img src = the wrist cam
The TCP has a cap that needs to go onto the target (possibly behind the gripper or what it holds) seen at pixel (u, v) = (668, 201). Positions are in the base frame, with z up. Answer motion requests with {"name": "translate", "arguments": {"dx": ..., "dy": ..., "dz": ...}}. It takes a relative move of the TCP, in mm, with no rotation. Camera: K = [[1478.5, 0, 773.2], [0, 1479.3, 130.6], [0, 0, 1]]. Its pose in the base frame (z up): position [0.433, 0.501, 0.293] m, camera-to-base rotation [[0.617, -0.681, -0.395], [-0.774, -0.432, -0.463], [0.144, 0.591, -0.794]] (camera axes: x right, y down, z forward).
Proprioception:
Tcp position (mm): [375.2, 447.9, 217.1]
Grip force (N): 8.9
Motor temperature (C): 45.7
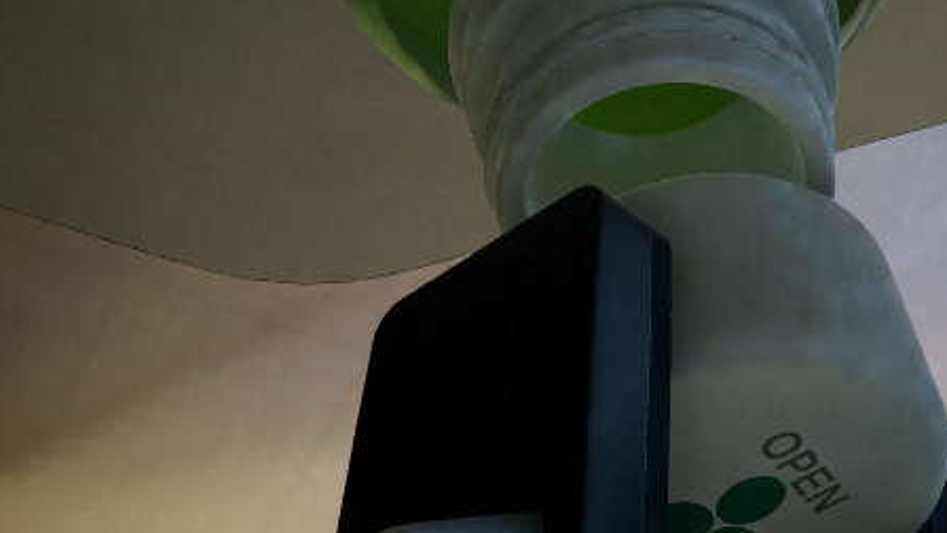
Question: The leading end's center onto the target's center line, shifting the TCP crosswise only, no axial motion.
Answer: {"name": "translate", "arguments": {"dx": 6.2, "dy": 6.6, "dz": 0.0}}
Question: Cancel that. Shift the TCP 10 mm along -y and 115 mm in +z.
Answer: {"name": "translate", "arguments": {"dx": 0.0, "dy": -10.0, "dz": 115.0}}
